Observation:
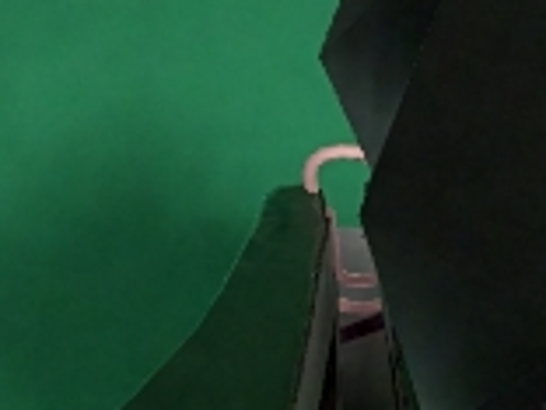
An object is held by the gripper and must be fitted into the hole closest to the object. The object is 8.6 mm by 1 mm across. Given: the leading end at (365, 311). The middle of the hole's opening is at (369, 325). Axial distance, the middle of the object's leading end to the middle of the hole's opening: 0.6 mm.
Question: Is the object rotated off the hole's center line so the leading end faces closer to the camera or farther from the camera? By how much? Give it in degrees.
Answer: 16 degrees farther

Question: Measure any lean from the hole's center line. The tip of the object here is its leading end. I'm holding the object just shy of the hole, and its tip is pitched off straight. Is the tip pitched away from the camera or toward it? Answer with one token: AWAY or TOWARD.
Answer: AWAY

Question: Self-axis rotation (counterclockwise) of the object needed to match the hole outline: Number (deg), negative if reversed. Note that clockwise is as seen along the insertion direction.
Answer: +14

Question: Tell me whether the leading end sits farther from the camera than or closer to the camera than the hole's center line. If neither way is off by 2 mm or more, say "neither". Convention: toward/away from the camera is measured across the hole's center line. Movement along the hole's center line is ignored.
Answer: neither

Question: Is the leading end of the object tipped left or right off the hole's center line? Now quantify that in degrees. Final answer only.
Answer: 8 degrees left

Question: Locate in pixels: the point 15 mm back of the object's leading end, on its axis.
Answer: (356, 230)

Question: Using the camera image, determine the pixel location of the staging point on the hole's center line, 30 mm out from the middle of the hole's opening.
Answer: (280, 106)

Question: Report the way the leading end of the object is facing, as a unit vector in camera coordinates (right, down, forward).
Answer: [0.07, 0.58, 0.81]

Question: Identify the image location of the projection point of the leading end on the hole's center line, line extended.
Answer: (368, 321)

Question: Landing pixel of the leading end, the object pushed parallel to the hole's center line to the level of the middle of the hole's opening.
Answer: (366, 314)
